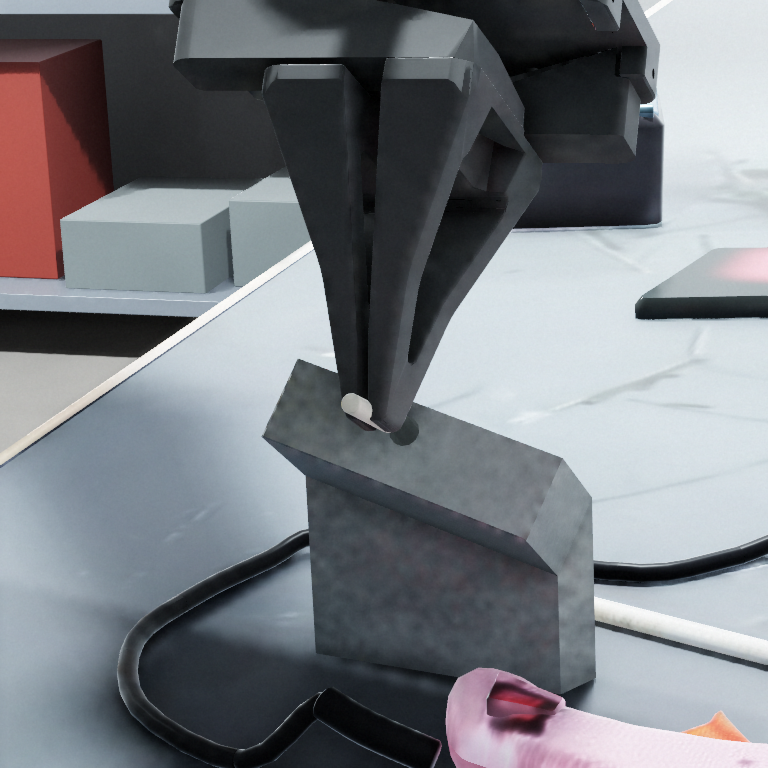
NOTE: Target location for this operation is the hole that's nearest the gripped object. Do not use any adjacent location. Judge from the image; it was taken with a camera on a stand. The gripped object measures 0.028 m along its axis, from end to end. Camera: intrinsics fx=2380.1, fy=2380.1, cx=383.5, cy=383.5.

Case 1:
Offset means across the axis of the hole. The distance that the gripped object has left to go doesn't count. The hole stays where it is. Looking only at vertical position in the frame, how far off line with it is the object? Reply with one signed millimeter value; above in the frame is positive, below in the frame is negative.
-1.6 mm

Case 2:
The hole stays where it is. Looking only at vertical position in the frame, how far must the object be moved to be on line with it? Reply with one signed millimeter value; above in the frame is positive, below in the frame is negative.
+1.6 mm

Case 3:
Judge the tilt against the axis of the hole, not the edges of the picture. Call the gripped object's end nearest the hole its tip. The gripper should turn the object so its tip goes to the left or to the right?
So the tip goes to the left.

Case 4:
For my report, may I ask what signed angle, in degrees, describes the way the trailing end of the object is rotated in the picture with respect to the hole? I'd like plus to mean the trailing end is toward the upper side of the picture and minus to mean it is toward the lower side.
-7°

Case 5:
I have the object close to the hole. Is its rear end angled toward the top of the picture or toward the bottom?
Bottom
